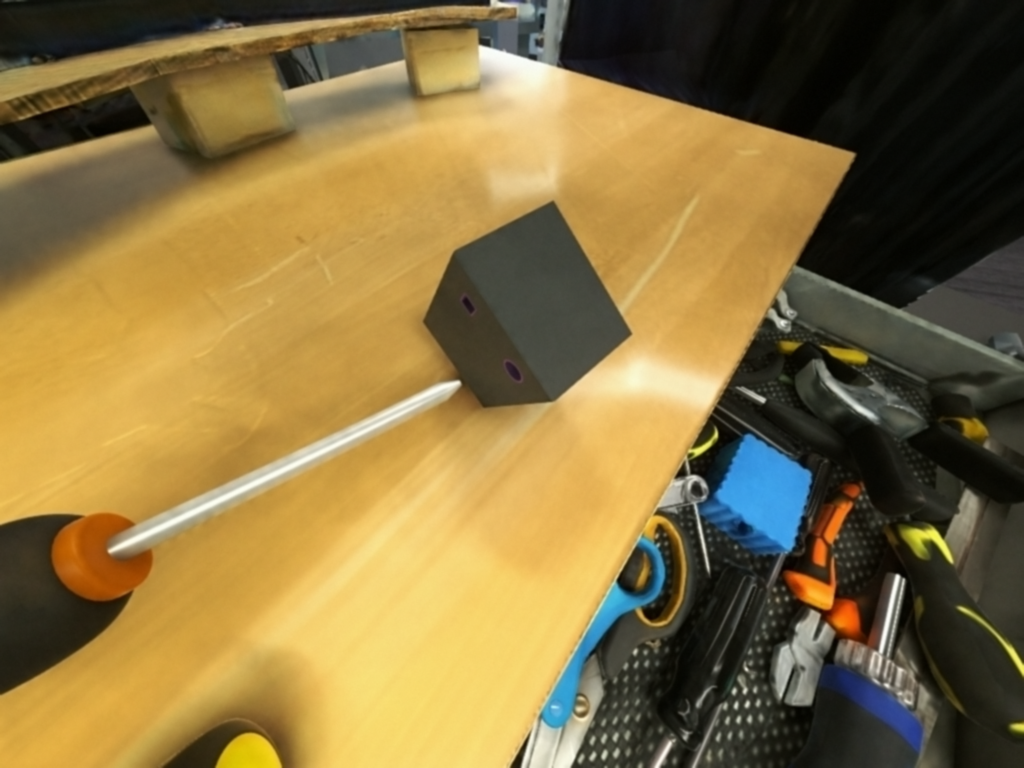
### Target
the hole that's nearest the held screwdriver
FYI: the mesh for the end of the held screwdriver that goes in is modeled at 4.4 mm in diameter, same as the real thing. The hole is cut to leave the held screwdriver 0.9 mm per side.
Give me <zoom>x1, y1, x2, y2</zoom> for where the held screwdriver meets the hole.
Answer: <zoom>330, 270, 560, 500</zoom>
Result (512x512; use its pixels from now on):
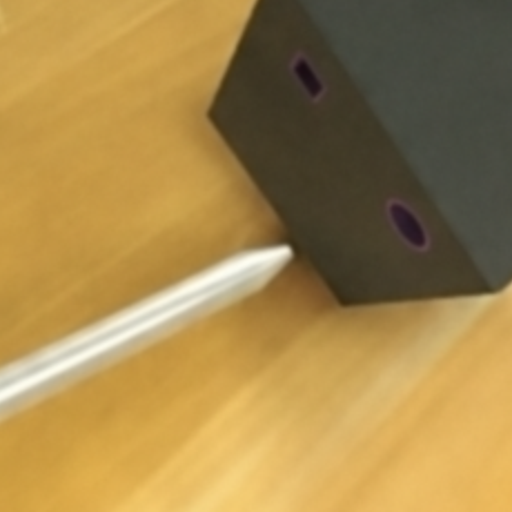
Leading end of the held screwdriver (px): (289, 251)
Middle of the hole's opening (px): (407, 225)
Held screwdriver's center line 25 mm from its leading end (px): (54, 367)
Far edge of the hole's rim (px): (398, 230)
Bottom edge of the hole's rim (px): (422, 246)
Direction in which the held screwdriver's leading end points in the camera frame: [0.80, -0.43, 0.41]
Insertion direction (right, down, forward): [0.73, -0.57, 0.37]
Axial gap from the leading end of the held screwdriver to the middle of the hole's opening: 14.1 mm
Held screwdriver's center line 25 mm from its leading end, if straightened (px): (78, 401)
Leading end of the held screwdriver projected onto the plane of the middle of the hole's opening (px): (386, 182)
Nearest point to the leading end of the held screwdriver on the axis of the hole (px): (315, 295)
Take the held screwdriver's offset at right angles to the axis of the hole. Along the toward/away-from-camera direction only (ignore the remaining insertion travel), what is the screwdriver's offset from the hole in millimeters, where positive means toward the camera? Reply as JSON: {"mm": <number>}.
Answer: {"mm": 2.5}
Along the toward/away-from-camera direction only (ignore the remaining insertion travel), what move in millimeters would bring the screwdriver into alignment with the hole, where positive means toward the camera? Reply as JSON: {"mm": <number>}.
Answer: {"mm": -2.5}
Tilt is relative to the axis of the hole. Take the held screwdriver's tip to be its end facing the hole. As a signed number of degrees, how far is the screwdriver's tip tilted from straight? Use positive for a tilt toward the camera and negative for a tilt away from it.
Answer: -2.1°
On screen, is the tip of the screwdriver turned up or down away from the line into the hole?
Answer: down
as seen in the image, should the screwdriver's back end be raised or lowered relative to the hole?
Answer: it should be lowered.
